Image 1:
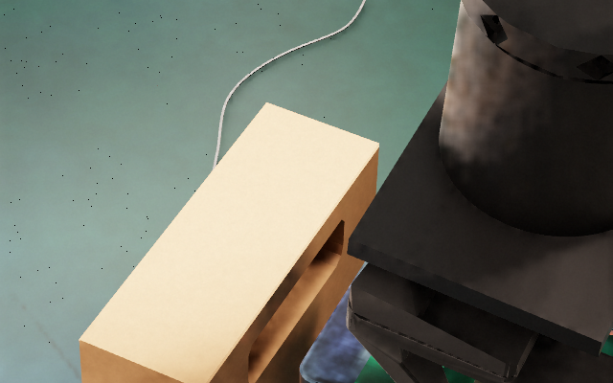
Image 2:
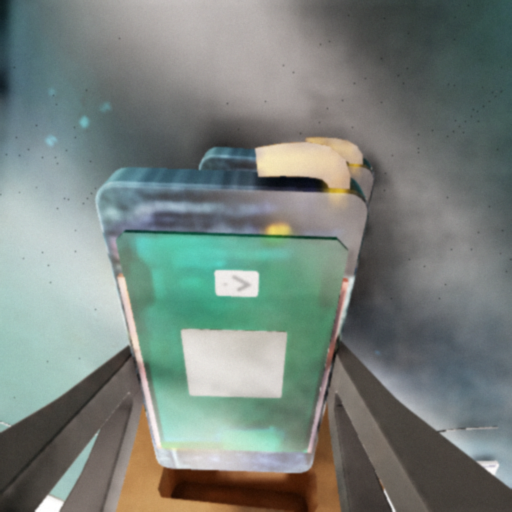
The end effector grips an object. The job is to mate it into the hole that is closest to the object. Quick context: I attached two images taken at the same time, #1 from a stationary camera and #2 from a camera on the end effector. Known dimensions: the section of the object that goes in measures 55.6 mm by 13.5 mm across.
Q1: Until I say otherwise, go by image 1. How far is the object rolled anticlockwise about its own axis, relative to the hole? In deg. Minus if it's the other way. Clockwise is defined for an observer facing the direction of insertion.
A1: 3
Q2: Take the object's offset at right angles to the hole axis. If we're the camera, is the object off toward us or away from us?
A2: away from us
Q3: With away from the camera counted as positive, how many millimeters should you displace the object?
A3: -3 mm
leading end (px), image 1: [335, 317]
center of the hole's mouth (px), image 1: [297, 302]
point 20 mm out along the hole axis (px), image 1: [359, 326]
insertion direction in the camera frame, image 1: [-0.89, -0.33, 0.31]
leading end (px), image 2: [235, 456]
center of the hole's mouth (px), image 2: [239, 479]
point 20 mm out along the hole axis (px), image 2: [240, 452]
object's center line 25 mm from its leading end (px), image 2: [235, 418]
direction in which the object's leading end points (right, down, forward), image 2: [-0.03, 0.83, 0.56]
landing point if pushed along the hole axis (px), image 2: [235, 471]
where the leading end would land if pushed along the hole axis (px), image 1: [300, 303]
